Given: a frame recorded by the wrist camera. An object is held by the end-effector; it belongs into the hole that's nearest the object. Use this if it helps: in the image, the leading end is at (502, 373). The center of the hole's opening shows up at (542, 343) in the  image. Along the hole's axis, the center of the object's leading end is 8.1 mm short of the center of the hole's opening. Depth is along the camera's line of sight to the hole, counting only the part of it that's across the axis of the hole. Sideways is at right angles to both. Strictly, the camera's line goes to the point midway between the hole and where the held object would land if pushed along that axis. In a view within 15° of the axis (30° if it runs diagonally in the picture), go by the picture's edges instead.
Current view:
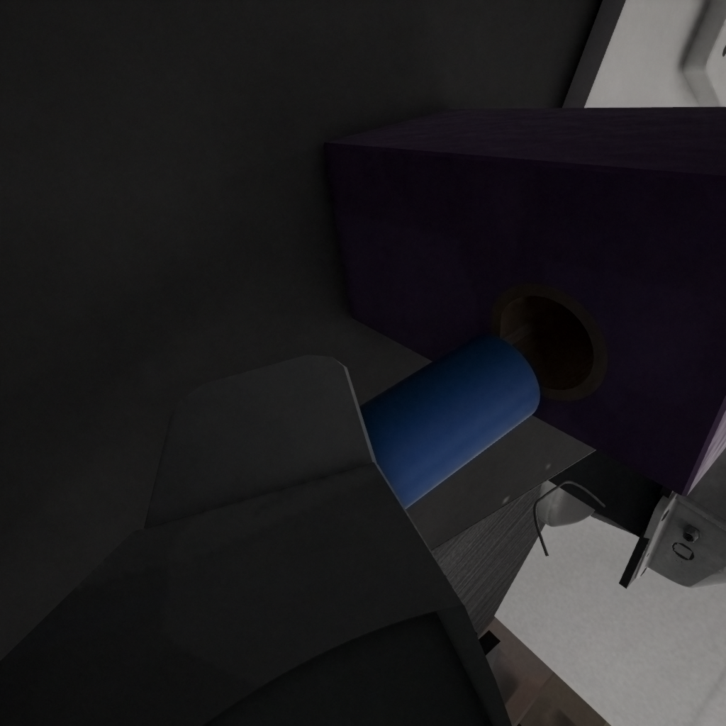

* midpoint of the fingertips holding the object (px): (308, 483)
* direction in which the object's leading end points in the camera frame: [0.81, -0.46, 0.36]
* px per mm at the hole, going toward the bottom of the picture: 6.3
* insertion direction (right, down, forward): [0.78, -0.44, 0.44]
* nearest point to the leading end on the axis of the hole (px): (510, 365)
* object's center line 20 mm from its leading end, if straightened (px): (411, 437)
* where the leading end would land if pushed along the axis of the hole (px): (533, 352)
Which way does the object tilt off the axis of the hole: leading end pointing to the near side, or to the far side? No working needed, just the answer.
near side
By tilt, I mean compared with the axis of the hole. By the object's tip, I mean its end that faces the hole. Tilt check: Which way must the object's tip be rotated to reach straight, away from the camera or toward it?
The tip must be rotated 5.0° away from the camera.
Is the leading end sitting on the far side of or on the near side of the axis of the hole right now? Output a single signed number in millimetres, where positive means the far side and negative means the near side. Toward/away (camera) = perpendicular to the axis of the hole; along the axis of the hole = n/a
2.6
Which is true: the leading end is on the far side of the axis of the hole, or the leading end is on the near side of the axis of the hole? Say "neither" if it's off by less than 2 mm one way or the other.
far side
